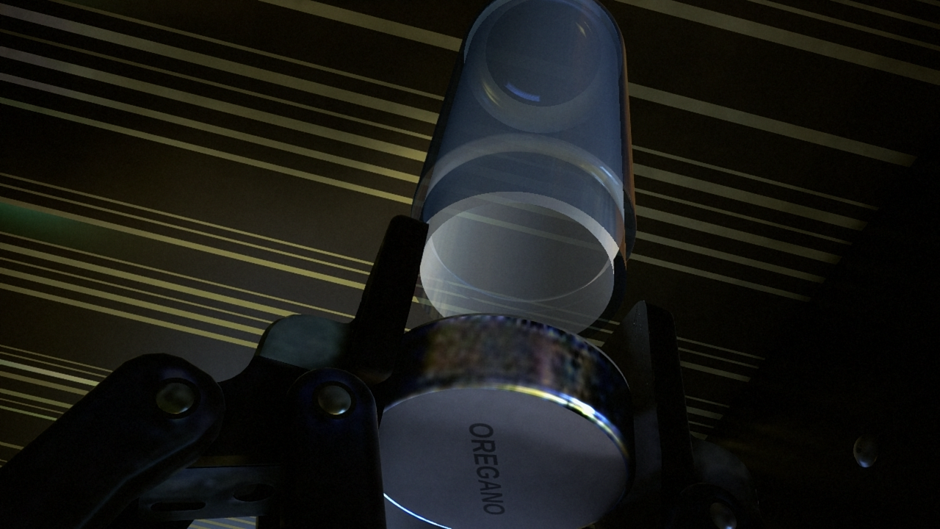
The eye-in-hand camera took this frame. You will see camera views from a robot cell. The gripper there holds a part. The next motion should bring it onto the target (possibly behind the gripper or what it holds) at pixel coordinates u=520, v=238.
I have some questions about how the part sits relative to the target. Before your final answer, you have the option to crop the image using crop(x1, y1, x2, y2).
crop(260, 49, 740, 529)
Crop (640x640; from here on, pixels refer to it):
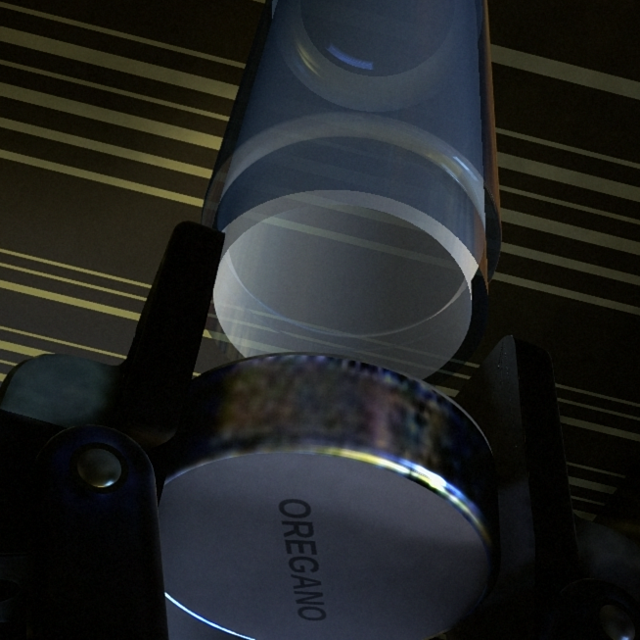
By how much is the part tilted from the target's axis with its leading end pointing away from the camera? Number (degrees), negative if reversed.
-1
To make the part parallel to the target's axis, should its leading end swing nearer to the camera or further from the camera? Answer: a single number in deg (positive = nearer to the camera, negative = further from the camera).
-1
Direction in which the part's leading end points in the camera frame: [0.12, -0.67, 0.73]
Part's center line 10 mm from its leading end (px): (312, 537)
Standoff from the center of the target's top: 30.4 mm
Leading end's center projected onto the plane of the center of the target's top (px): (339, 310)
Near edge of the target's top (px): (362, 126)
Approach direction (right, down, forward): [0.13, -0.66, 0.74]
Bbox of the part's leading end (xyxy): [149, 349, 496, 567]
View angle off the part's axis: 53°
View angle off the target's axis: 40°
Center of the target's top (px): (347, 251)
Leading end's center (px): (319, 470)
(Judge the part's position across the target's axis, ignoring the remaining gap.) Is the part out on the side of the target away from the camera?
Yes
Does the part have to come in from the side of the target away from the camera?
Yes
